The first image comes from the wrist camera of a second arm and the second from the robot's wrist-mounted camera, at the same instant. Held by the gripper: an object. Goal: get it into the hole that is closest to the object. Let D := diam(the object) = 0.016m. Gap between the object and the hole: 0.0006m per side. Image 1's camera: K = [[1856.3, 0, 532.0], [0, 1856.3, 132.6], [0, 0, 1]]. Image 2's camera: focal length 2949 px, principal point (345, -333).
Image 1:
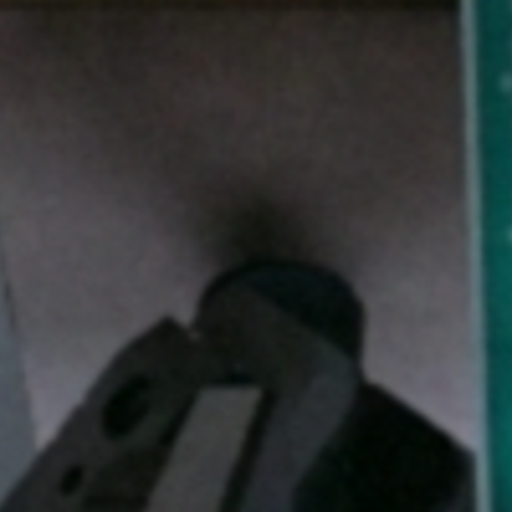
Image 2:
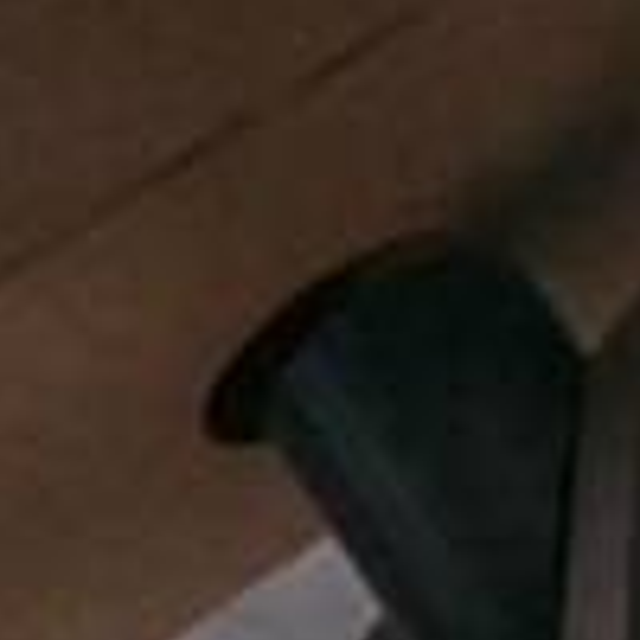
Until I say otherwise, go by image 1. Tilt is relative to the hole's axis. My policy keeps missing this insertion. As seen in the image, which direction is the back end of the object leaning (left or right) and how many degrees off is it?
Left, 5.8 degrees

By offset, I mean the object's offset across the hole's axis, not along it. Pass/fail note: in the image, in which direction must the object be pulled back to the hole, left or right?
Left

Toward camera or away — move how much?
2.0 mm away from the camera.
